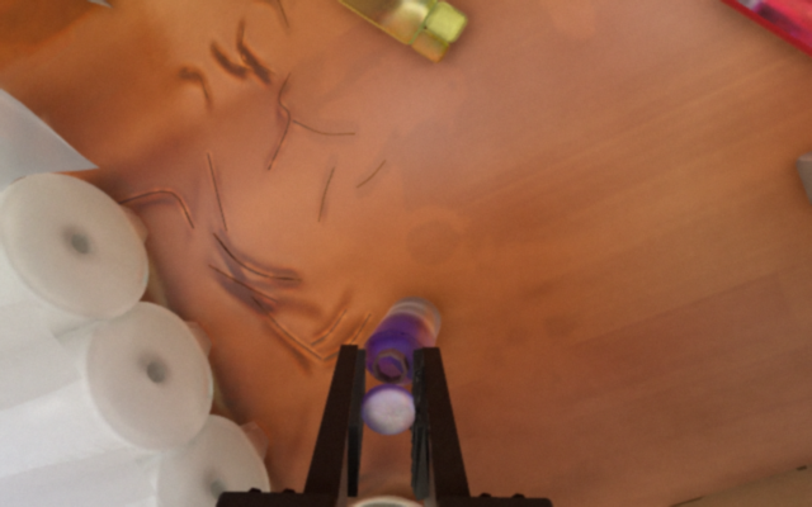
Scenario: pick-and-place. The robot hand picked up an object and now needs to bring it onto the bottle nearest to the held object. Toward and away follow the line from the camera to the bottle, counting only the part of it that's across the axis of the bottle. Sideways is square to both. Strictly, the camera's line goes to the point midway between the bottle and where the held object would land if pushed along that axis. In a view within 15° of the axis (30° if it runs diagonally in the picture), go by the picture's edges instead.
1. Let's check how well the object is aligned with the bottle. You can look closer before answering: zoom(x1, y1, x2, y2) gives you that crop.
zoom(320, 330, 450, 460)
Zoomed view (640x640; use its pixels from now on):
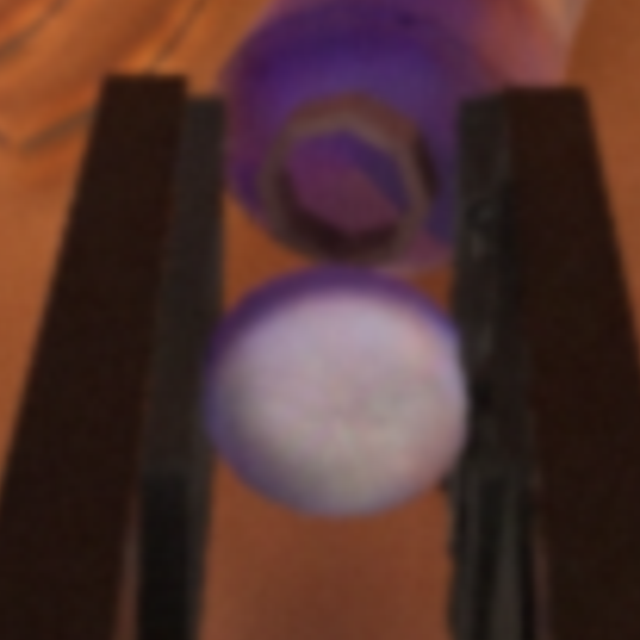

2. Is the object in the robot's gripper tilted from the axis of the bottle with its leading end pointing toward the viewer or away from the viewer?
away

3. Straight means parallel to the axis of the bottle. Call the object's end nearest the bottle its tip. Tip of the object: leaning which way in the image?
Left

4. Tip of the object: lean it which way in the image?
Right

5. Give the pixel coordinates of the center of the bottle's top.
(341,194)

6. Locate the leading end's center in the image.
(338,363)

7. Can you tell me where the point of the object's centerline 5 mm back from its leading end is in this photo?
(337,401)

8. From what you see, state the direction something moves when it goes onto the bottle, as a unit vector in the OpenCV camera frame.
[0.19, -0.26, 0.95]

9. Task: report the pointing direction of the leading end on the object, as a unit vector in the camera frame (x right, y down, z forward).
[-0.02, -0.25, 0.97]

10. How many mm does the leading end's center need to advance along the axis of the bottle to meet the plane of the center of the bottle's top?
18.6 mm

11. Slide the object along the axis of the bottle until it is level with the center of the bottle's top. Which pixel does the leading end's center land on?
(393,235)

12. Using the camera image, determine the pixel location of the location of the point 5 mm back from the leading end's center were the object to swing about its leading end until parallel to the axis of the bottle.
(321,402)

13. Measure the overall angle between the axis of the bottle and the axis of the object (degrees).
12°
